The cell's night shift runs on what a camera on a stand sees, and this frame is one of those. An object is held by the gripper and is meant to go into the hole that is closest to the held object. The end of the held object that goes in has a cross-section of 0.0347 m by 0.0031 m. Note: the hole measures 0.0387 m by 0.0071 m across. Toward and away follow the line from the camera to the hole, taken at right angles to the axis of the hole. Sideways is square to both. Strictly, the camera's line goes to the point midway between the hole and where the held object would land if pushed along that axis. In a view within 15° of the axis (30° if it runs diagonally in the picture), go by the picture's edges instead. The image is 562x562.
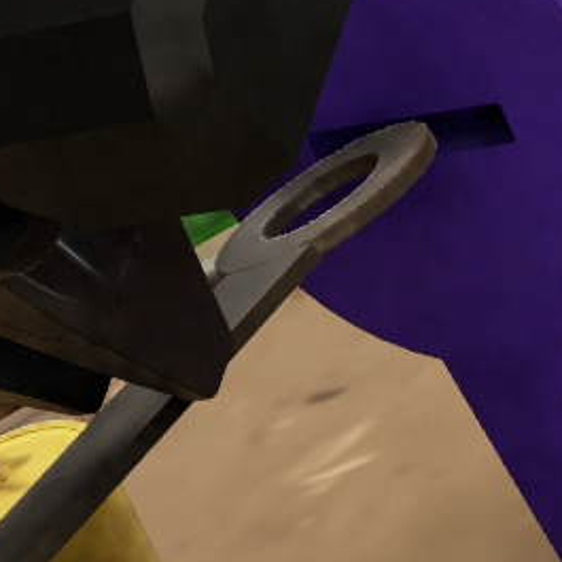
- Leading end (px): (386, 136)
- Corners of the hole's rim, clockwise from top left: (304, 133), (499, 102), (516, 142), (322, 172)
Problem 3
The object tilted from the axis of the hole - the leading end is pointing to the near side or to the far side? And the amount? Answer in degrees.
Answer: 1° to the near side
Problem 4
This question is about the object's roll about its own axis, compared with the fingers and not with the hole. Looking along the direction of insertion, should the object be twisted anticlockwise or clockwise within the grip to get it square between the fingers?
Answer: clockwise
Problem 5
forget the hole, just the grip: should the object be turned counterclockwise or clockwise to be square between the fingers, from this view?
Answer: clockwise
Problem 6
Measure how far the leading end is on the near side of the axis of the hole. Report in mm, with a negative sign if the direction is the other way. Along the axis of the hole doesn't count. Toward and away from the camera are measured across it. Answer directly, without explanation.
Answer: -2.5
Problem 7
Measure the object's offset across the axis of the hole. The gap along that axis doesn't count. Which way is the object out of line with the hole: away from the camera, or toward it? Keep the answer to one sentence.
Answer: It is out of line away from the camera.
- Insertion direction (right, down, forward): [0.47, -0.52, 0.71]
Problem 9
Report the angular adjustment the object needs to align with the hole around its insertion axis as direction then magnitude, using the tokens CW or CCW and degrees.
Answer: CW 11
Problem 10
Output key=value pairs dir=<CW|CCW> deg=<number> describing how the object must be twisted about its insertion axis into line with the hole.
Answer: dir=CW deg=11
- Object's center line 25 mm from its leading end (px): (308, 223)
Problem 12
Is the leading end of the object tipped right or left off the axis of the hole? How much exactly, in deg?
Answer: 1° left
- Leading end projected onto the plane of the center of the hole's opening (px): (388, 134)
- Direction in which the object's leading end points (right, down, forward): [0.47, -0.54, 0.70]
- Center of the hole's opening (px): (409, 138)
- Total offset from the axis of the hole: 3.7 mm
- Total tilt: 2°
